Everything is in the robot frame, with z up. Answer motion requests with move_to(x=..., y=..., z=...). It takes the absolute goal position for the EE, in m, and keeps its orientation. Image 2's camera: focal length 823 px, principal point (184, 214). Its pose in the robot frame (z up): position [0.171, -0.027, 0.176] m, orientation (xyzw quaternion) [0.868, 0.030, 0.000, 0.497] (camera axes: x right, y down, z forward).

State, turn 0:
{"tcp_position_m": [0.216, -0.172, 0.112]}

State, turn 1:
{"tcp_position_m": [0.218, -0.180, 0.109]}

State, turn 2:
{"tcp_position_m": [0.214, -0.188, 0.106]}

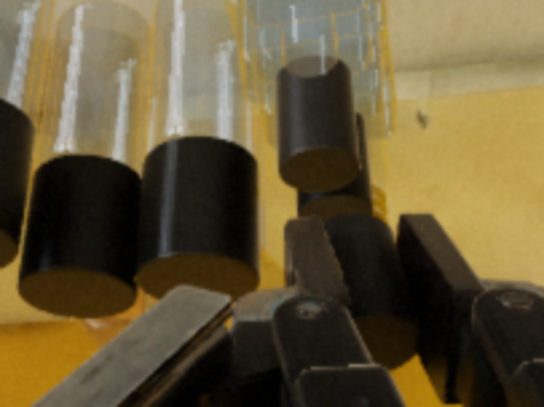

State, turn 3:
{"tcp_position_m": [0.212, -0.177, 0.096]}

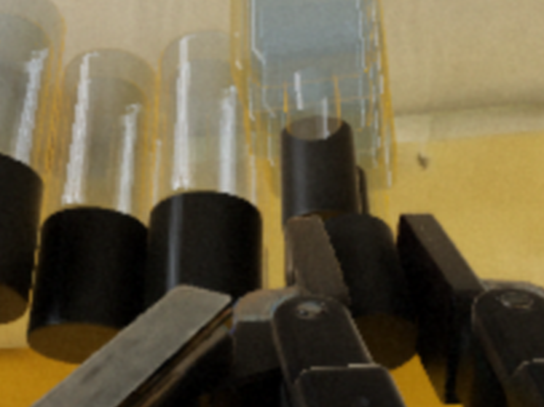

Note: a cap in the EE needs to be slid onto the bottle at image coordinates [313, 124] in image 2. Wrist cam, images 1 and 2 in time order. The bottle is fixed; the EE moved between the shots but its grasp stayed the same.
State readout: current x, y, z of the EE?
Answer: [0.212, -0.177, 0.096]

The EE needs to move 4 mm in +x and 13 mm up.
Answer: move_to(x=0.216, y=-0.177, z=0.109)

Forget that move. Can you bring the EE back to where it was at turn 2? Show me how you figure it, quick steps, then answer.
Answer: Now at [0.212, -0.177, 0.096]
Move by [0.002, -0.011, 0.010]
x: 0.212 + 0.002 = 0.214
y: -0.177 - 0.011 = -0.188
z: 0.096 + 0.010 = 0.106
Final answer: move_to(x=0.214, y=-0.188, z=0.106)
